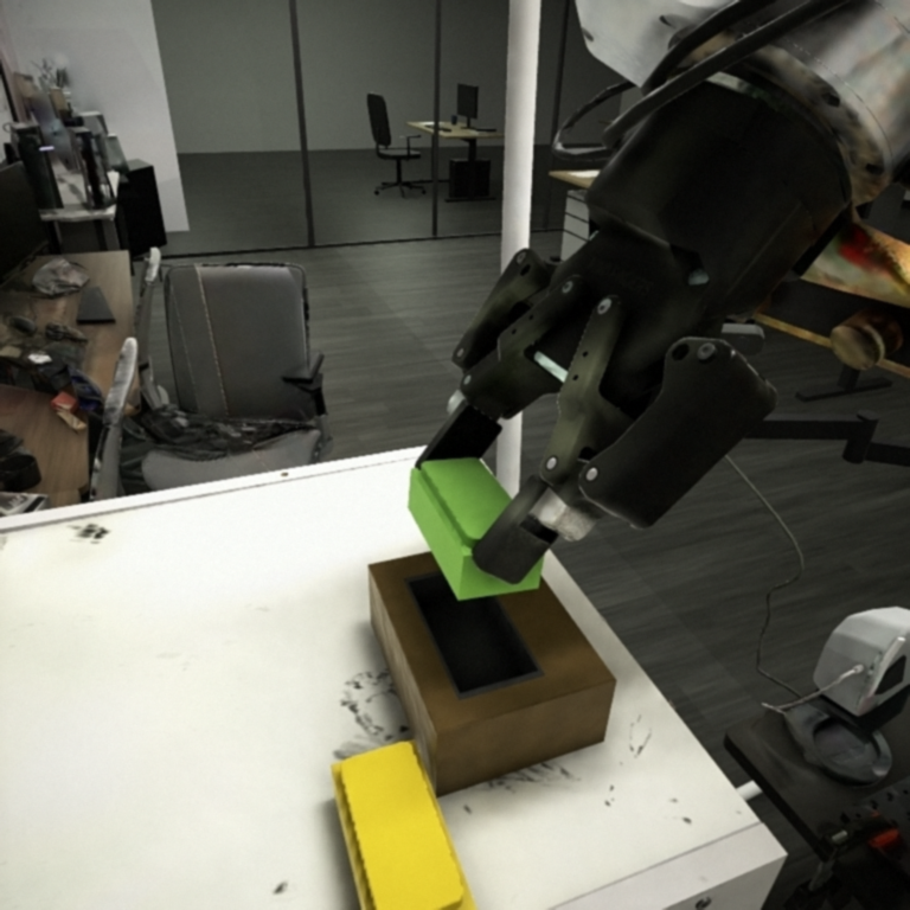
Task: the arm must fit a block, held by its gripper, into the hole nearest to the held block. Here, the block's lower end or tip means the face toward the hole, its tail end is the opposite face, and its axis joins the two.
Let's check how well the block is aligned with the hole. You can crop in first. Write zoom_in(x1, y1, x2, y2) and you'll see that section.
zoom_in(290, 430, 610, 750)
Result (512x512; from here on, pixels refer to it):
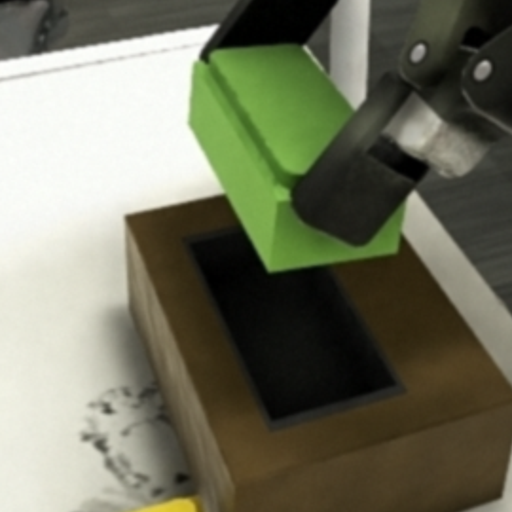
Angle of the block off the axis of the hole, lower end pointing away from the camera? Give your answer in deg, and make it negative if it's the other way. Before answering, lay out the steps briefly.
If it were straight, the block would be seen about 52° from end-on
It's seen about 56° from end-on
Its tail end leans 56 - 52 = 4° away from the camera, so its lower end points towards the camera
Answer: -4
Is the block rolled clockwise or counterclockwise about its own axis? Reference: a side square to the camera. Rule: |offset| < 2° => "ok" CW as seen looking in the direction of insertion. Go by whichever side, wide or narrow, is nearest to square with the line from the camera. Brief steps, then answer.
Across its lower end, its midline runs from (224, 191) to (342, 176)
Square to the camera, that would run from (221, 175) to (347, 192)
So it's rolled about 25° counterclockwise
Answer: counterclockwise
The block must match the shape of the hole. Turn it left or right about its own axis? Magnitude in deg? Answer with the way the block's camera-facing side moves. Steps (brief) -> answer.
Across its lower end, its midline runs from (224, 191) to (342, 176)
Matched to the hole, that would run from (224, 191) to (342, 175)
So it's rolled about 1° left
Answer: 1° right
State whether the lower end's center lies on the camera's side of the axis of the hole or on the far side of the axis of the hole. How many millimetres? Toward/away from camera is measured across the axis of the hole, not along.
8.4 mm to the far side
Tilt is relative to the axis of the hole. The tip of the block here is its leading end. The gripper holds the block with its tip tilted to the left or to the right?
The tip is tilted to the left.
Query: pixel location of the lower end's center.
(284, 183)
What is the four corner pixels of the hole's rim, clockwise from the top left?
(188, 243), (296, 219), (397, 385), (271, 421)
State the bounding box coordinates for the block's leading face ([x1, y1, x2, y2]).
[187, 112, 397, 272]
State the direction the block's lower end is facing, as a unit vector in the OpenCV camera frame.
[-0.10, 0.89, 0.45]
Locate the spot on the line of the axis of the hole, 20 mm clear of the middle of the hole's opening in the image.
(288, 250)
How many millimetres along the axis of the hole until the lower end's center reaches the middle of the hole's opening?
34.6 mm
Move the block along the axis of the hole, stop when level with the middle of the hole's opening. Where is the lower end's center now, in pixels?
(279, 286)
